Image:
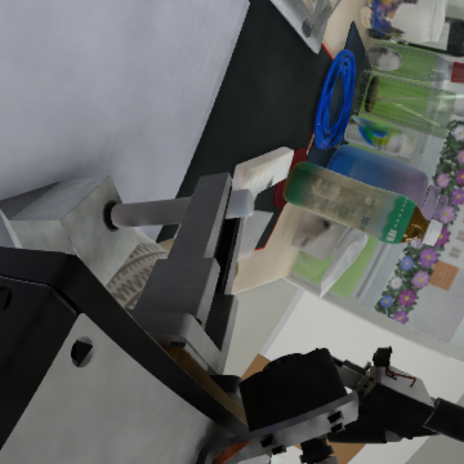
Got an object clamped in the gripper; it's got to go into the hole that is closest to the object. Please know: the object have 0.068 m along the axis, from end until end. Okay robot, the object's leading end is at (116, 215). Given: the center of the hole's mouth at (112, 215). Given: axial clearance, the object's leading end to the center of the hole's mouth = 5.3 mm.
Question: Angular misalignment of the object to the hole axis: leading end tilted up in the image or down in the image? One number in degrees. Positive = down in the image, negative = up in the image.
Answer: 0
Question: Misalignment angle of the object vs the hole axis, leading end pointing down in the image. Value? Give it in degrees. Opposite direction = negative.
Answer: 0
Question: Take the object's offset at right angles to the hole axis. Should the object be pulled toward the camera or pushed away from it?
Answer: pushed
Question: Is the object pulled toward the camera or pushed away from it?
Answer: pulled
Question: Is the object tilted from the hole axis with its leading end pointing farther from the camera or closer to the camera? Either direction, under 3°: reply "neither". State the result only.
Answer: neither
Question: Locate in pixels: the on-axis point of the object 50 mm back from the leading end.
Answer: (212, 207)
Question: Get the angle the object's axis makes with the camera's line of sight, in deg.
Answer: 55°
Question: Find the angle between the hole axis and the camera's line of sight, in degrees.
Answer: 53°
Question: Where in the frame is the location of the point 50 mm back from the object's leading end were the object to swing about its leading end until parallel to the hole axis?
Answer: (211, 206)
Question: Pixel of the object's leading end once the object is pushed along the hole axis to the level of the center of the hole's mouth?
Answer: (108, 216)
